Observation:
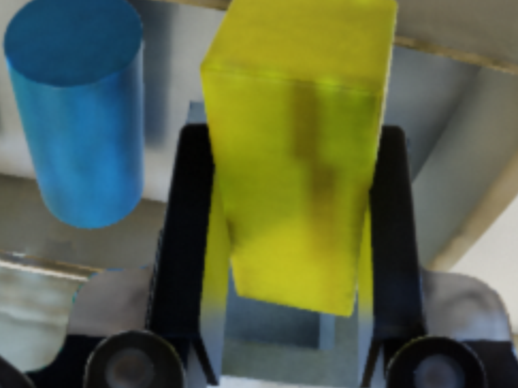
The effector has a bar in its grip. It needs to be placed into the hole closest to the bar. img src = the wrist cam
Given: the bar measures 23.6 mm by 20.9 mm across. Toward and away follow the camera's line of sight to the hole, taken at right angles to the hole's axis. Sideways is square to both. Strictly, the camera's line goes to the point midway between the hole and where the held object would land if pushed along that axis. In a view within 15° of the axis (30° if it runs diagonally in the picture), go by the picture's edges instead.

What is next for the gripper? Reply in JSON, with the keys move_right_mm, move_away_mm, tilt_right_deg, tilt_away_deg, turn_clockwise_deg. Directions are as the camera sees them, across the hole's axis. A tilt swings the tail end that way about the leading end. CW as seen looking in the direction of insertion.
{"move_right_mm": -3.2, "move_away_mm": -1.8, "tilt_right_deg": 13, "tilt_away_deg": -2, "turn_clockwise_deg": -9}
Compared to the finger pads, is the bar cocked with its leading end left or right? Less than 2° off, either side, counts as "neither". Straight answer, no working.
neither
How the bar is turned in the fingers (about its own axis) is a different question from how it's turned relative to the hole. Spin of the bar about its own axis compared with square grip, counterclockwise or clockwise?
Clockwise
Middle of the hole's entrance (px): (274, 290)
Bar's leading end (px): (303, 264)
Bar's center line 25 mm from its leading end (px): (304, 190)
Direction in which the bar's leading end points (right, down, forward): [0.02, 0.64, 0.76]
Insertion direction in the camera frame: [-0.18, 0.54, 0.82]
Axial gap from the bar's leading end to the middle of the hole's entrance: 13.9 mm
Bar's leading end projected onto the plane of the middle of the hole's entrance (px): (290, 289)
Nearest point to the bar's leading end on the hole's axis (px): (286, 265)
